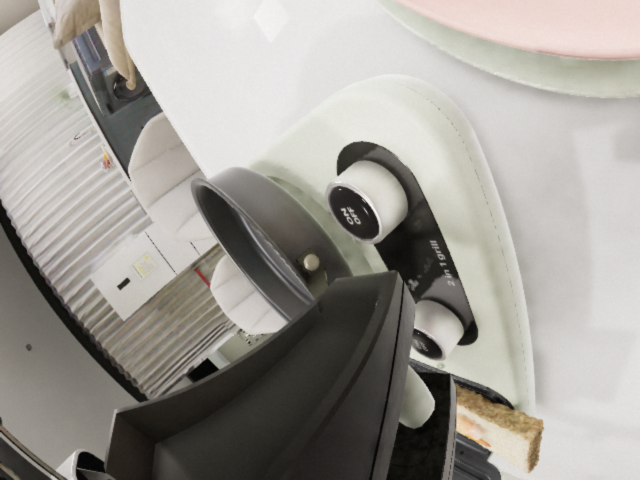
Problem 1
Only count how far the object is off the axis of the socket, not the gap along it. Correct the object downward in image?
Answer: Yes
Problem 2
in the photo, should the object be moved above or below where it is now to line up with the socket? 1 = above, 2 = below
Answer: 2
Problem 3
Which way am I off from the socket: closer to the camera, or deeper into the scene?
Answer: Closer to the camera.
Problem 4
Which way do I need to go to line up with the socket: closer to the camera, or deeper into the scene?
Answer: Deeper into the scene.
